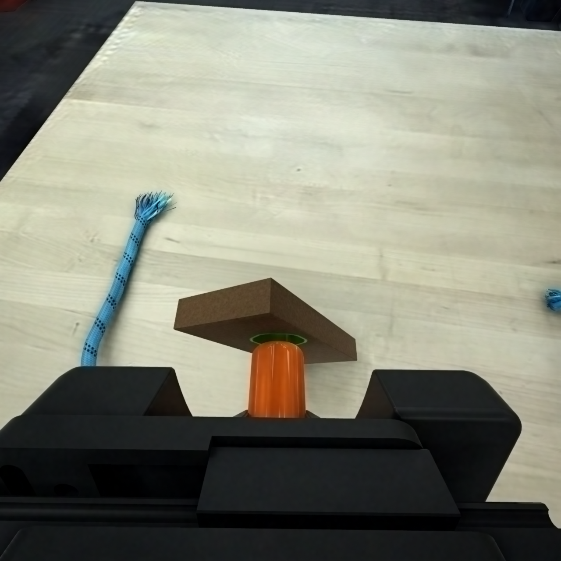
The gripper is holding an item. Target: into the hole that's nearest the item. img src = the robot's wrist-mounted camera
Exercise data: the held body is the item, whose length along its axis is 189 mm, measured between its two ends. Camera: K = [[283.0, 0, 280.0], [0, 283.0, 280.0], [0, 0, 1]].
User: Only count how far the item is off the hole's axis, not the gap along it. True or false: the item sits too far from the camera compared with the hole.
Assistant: False
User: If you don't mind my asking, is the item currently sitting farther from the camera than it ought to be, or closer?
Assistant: closer
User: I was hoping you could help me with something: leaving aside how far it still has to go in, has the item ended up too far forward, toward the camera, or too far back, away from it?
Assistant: forward
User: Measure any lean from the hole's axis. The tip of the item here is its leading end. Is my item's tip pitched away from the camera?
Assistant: Yes.
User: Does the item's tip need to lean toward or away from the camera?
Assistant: It needs to lean toward the camera.
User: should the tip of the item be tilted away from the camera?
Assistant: no
